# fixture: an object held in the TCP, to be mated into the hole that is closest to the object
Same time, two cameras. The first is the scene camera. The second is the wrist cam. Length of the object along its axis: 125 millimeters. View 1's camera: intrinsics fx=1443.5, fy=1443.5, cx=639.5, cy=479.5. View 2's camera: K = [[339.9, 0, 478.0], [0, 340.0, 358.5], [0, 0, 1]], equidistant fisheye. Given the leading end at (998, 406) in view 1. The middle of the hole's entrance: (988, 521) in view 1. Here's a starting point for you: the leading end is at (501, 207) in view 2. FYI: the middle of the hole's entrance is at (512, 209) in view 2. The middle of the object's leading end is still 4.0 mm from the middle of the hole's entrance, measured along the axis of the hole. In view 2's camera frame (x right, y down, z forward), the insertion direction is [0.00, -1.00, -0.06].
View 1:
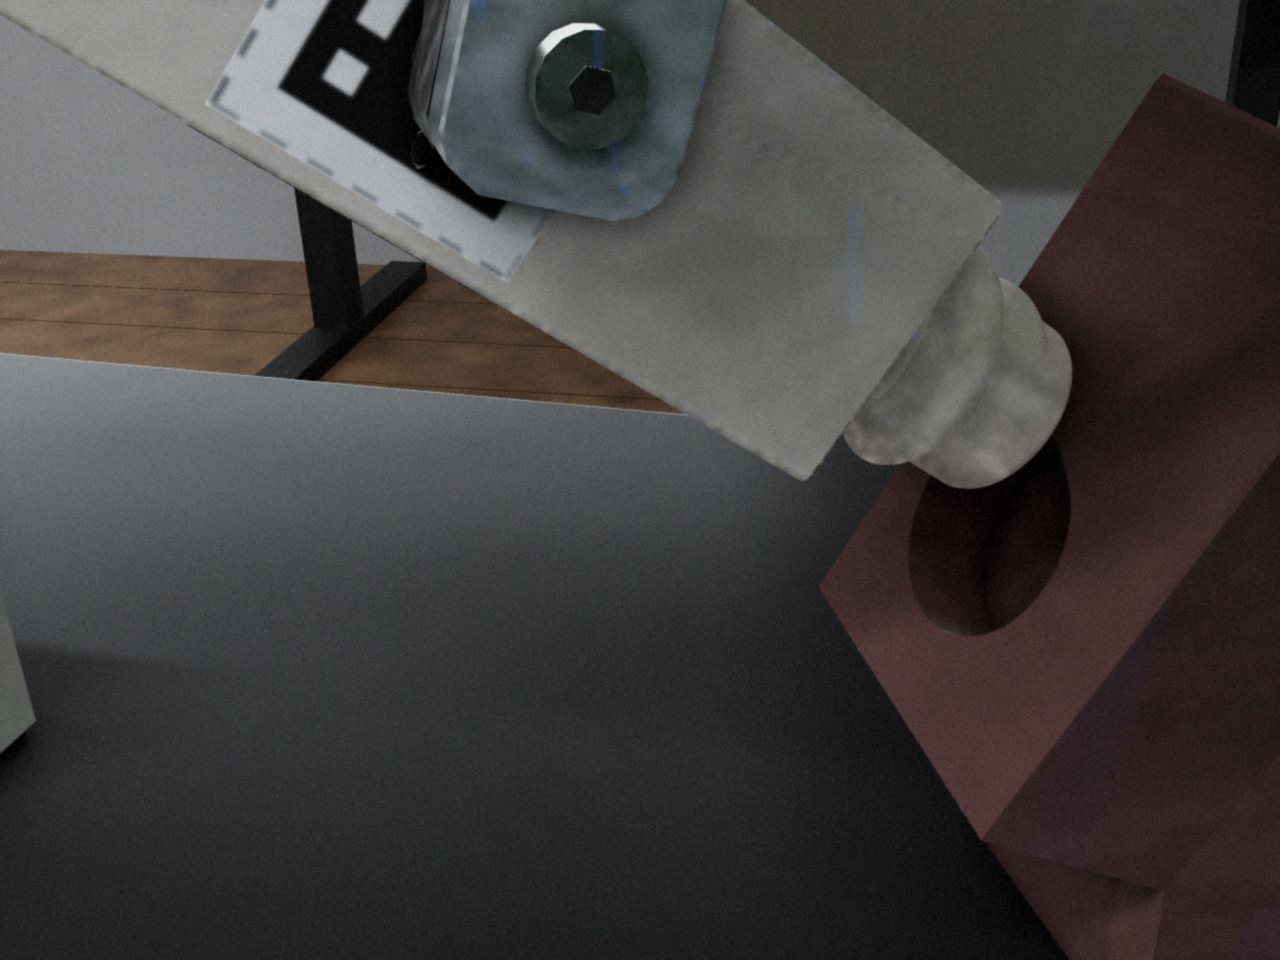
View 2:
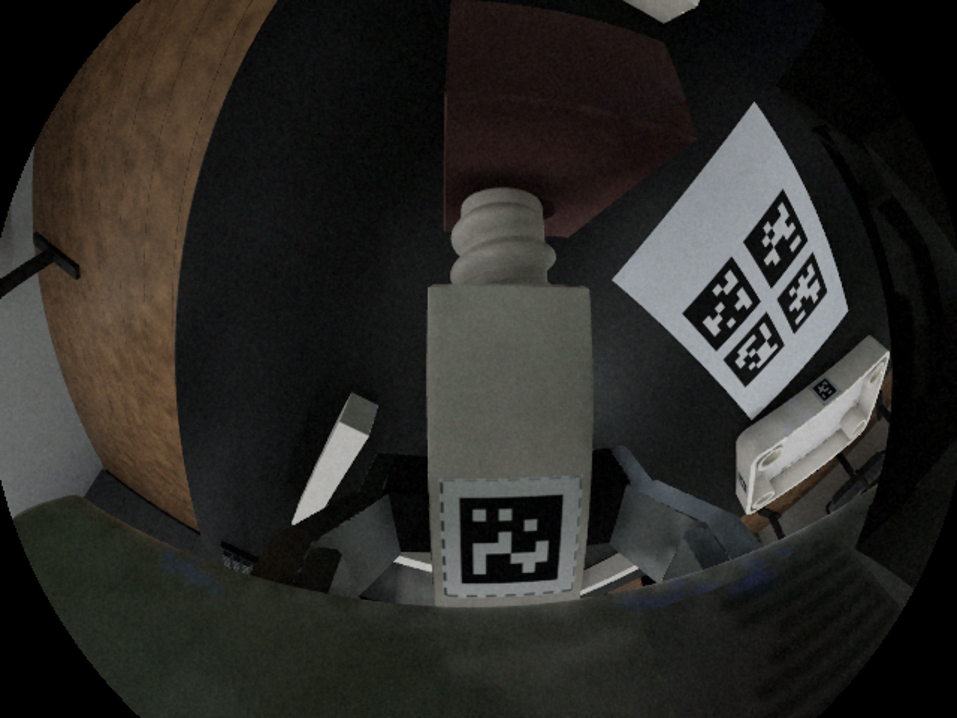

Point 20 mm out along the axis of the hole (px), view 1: (849, 464)
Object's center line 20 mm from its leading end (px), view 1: (871, 321)
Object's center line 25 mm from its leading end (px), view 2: (504, 301)
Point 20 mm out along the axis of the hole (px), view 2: (514, 276)
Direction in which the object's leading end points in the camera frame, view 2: [-0.01, -1.00, 0.07]
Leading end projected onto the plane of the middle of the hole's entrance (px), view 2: (501, 193)
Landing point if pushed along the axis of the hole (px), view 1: (1023, 418)

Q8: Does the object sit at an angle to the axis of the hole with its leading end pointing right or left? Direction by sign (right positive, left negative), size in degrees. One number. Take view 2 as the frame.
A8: -1

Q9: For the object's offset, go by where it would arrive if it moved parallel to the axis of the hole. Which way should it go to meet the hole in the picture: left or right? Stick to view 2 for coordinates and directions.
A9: Right

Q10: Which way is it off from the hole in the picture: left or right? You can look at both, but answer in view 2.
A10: Left

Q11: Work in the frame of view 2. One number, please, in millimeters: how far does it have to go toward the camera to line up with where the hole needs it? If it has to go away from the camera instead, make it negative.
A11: -11.8 mm

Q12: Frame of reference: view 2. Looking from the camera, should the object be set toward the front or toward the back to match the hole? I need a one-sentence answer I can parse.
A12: It should be set toward the back.

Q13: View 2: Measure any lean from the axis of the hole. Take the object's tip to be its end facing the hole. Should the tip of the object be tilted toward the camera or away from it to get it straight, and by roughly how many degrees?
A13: Toward the camera, 7°

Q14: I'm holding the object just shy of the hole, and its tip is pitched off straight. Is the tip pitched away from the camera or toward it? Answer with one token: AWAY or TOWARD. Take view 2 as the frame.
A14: AWAY

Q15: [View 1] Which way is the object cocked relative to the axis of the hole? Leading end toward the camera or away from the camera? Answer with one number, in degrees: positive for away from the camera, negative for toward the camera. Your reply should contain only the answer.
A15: 1
